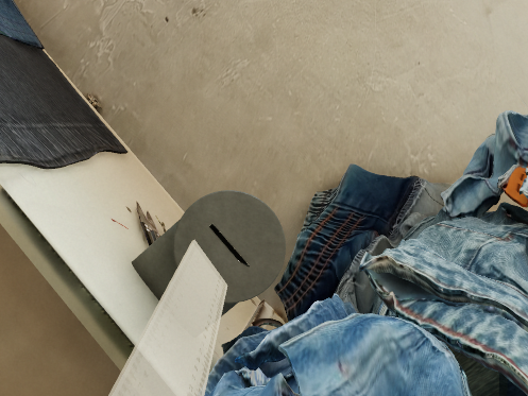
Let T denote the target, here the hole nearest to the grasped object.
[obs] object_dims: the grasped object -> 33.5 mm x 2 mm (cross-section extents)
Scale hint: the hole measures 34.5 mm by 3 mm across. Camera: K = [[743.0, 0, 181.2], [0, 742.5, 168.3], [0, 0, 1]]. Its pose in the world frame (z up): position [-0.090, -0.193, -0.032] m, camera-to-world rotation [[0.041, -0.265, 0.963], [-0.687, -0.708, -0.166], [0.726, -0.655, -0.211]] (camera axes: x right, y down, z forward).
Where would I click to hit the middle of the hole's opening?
[229, 246]
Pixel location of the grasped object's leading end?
[209, 263]
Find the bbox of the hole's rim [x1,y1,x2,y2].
[210, 224, 249, 266]
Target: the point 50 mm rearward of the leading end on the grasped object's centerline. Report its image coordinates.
[202, 283]
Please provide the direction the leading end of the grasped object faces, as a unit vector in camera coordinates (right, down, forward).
[0.11, -0.09, 0.99]
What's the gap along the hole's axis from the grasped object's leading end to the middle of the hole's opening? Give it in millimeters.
Unclear from nearly end-on: probably 8 to 55 mm. A side view would settle it.
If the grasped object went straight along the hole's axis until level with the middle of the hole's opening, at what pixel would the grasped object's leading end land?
[209, 262]
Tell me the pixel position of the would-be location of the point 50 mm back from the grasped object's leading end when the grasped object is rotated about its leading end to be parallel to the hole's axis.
[209, 267]
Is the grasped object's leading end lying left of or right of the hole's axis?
Left
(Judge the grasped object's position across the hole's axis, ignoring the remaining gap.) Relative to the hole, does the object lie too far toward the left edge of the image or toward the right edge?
It lies too far toward the left edge.
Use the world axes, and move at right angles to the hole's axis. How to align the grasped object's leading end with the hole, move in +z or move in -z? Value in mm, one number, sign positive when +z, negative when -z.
+14.9
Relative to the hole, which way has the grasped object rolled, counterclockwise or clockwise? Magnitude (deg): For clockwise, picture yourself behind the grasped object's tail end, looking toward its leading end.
Clockwise, 5.5°
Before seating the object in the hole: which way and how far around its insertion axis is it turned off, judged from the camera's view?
clockwise 5.5°
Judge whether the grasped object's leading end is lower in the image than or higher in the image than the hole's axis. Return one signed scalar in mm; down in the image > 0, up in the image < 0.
+9.7
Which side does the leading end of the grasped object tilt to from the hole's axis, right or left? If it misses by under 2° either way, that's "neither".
Right
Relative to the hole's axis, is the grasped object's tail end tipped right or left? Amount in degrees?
Left, 4.2°
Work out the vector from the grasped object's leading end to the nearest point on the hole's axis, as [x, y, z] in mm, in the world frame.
[3.4, -1.4, 14.9]
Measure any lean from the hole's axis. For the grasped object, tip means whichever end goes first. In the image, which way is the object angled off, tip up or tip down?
Tip up
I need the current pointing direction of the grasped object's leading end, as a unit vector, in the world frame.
[0.98, -0.18, -0.07]
